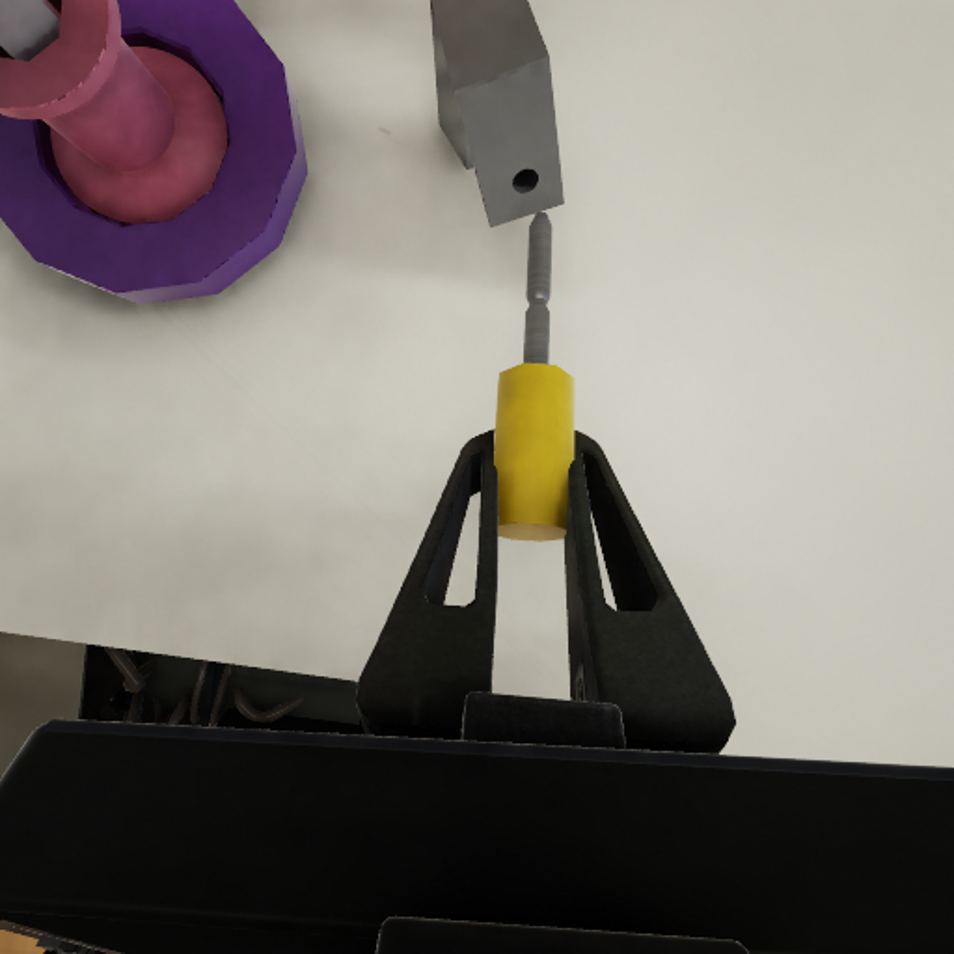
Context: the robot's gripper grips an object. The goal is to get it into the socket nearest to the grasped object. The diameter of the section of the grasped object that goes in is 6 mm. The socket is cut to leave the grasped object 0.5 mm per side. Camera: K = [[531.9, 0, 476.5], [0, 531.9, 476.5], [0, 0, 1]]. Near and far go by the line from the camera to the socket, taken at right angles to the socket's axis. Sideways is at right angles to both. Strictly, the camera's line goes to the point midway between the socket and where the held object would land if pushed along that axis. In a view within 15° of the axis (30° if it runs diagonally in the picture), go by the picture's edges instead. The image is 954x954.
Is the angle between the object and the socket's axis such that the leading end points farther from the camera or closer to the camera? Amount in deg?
1.9 deg closer
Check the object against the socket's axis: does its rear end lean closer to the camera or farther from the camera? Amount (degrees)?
1.9 deg farther
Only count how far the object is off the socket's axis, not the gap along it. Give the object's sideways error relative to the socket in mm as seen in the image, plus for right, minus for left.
+1.2 mm
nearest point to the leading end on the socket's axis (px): (534, 211)
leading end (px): (541, 215)
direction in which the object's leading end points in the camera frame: [0.07, -0.95, 0.30]
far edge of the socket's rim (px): (528, 191)
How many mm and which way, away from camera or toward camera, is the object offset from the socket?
2.1 mm away from the camera.
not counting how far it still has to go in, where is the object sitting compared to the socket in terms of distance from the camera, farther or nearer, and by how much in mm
farther, 2.1 mm
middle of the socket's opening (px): (525, 181)
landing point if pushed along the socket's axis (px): (531, 185)
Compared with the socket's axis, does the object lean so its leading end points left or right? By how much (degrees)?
14.9 deg right
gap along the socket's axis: 11.5 mm
